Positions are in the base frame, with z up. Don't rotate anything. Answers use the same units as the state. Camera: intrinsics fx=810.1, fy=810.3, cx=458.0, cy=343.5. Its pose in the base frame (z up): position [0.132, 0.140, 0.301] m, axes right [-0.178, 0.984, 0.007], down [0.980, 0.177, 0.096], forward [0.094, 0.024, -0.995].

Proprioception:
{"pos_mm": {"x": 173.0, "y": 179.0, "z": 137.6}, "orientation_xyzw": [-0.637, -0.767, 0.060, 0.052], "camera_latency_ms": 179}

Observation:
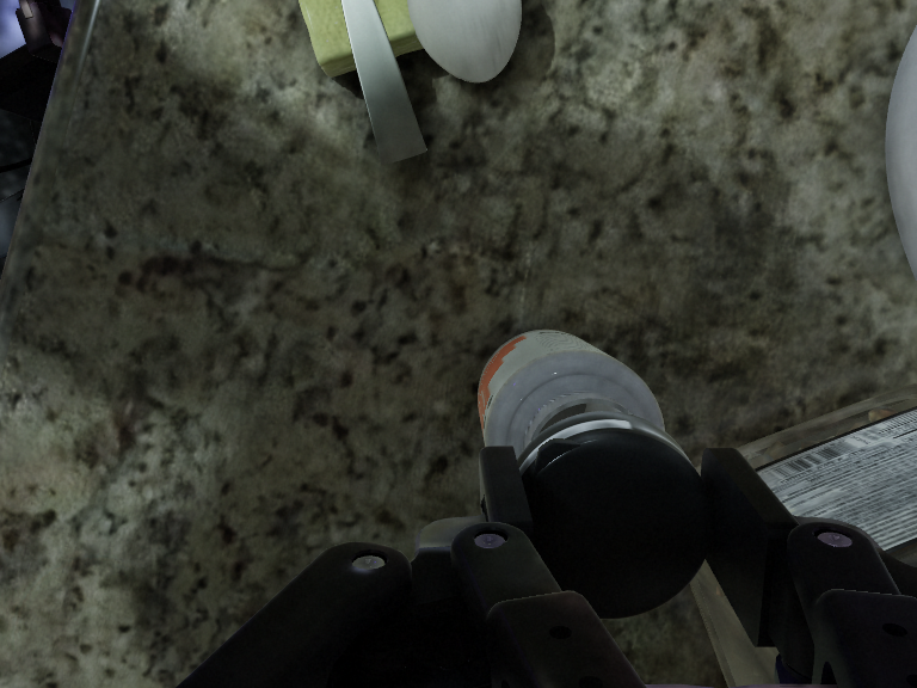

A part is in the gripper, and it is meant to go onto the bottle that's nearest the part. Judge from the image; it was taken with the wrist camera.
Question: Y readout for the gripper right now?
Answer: 179.0 mm
